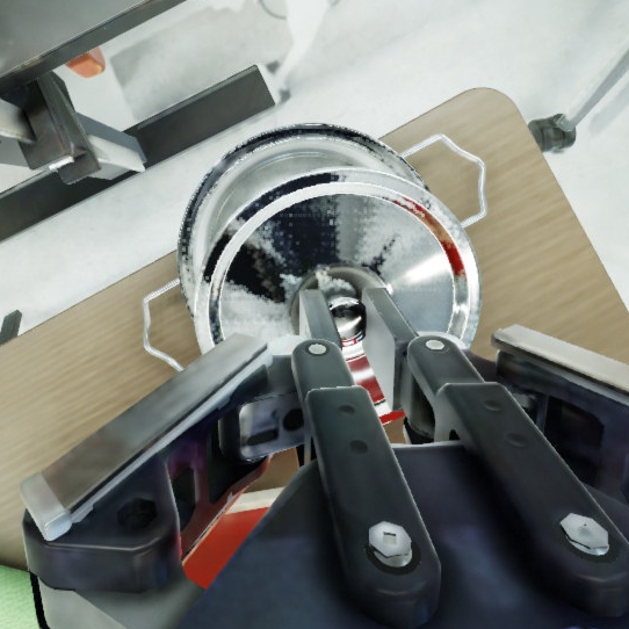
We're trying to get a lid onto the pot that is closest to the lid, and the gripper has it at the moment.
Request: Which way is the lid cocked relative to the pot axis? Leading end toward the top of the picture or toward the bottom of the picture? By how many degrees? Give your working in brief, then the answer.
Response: Leading end at (337, 308)
10 mm back along its center line: (343, 321)
If it were straight, that would be at (340, 314)
The difference has a component of 7.4 px toward the bottom of the picture
At about 3.1 px/mm, that's 7.4 / 3.1 = 2.4 mm
Its back end leans asin(2.4 / 10) = 14° that way, so its leading end points toward the top of the picture
Final answer: Up, 14 degrees
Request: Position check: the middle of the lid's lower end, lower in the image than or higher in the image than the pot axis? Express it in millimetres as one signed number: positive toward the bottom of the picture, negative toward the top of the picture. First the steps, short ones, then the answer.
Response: Leading end at (337, 308), pot at (310, 258)
Gap along the axis ≈ 14.8 mm
Pushed straight on, it lands at (333, 300)
Its miss has a component of 41.6 px toward the bottom of the picture
Scale that way ≈ 2.7 px/mm
Offset = 41.6 / 2.7 = 15.4 mm
Final answer: 15.4
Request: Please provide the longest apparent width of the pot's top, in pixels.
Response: 274 px
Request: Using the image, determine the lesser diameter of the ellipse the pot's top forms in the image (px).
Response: 269 px
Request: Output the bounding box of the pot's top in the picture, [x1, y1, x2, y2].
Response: [176, 122, 448, 392]
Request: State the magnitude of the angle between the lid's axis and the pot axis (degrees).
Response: 15 degrees
